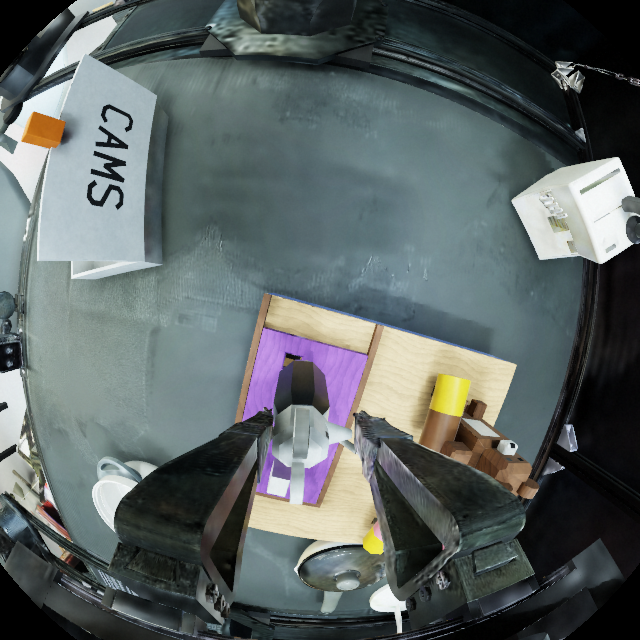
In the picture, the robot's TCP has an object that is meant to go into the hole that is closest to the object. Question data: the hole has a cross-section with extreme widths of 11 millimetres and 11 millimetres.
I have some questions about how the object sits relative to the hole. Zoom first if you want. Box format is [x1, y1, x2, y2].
[270, 320, 370, 420]
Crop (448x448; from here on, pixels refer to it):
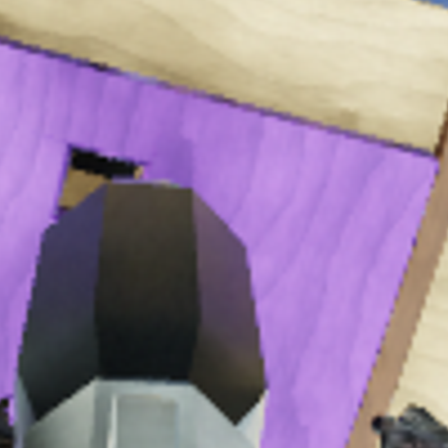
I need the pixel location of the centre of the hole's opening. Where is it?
(98, 192)
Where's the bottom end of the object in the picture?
(144, 201)
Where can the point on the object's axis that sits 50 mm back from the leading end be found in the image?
(139, 381)
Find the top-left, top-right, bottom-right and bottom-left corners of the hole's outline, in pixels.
(70, 145), (146, 166), (126, 238), (51, 218)
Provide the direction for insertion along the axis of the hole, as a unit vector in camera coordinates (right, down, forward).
[-0.04, -0.11, 0.99]
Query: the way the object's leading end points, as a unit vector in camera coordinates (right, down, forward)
[-0.05, -0.25, 0.97]
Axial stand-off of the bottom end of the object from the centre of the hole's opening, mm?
Unclear from this far: about 0 to 13 mm. A closer look would settle it.
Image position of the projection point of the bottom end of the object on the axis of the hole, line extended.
(97, 198)
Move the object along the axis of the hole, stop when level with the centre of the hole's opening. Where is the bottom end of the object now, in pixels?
(144, 195)
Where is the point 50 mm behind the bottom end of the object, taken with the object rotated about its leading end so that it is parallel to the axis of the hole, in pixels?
(136, 322)
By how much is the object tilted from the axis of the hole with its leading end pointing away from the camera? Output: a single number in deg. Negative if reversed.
-8
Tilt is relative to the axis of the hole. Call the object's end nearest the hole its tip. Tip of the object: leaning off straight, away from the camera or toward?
Toward
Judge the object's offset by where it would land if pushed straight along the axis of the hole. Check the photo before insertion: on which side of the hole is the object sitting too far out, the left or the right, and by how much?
The right, 7 mm
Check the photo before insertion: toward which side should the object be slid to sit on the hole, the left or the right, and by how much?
The left, 7 mm
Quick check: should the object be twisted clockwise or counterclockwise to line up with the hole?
clockwise
